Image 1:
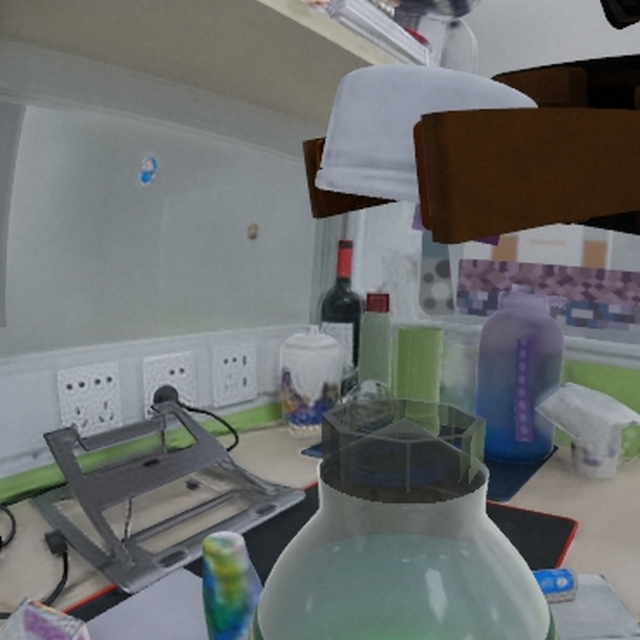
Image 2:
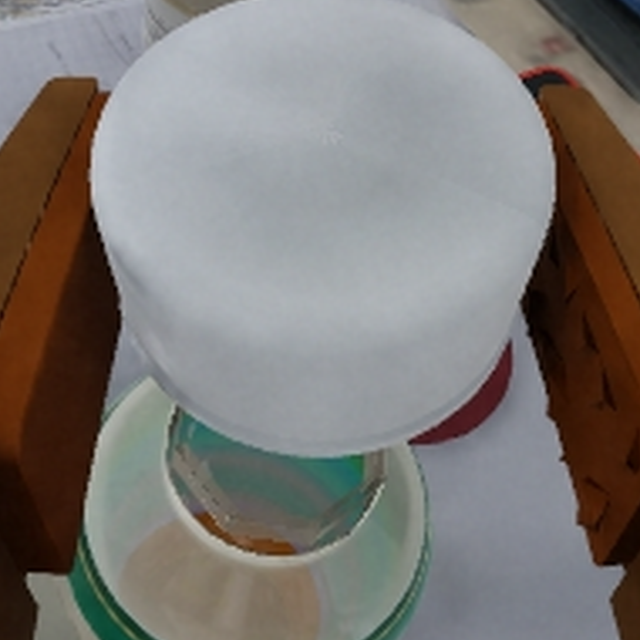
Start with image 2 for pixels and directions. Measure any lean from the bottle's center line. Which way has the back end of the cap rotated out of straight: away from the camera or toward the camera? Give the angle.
Toward the camera, 2°

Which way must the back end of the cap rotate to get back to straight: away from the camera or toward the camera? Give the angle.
Away from the camera, 2°

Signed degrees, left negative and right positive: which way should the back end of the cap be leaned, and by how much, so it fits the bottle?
+8°

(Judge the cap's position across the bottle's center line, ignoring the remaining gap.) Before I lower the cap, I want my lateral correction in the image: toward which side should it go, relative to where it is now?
The right.

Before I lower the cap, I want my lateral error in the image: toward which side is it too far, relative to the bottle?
The left.
